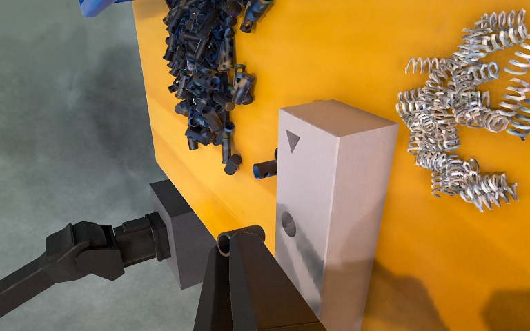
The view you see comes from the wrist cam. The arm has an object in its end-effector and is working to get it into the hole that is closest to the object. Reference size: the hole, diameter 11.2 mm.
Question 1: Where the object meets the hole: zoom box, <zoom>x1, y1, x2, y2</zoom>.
<zoom>170, 160, 330, 320</zoom>
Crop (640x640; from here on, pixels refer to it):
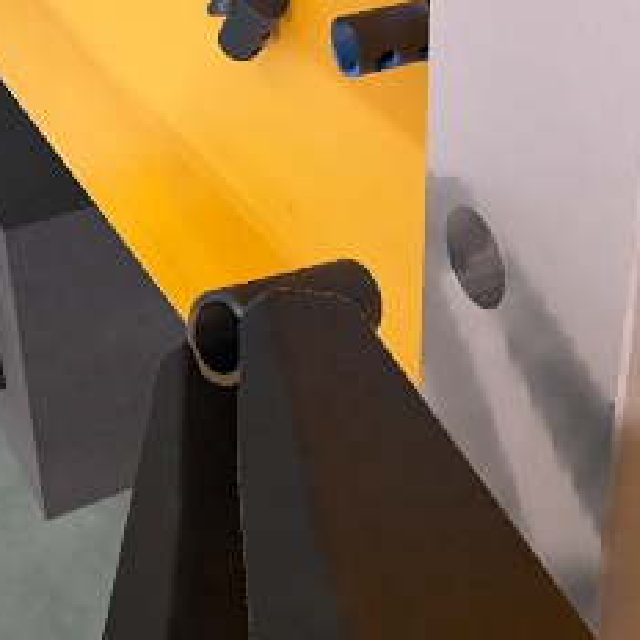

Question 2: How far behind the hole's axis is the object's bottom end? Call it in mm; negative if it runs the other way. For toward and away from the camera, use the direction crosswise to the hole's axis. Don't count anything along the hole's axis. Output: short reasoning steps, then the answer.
Leading end at (351, 300), hole at (474, 257)
Gap along the axis ≈ 15.7 mm
Pushed straight in, it lands at (484, 254)
Its miss has a component of 10.7 px toward the viewer
Scale that way ≈ 4.5 px/mm
Offset = 10.7 / 4.5 = 2.4 mm
Answer: -2.4

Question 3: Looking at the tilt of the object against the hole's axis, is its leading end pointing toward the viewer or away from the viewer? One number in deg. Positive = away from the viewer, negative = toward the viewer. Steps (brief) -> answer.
If it were straight, the object would be seen about 67° from end-on
It's seen about 42° from end-on
Its back end leans 67 - 42 = 25° toward the viewer, so its leading end points away from the viewer
Answer: 25

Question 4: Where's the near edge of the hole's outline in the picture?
(499, 248)

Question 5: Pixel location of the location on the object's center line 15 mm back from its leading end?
(243, 330)

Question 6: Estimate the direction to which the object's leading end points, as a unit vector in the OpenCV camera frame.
[0.63, -0.03, 0.77]
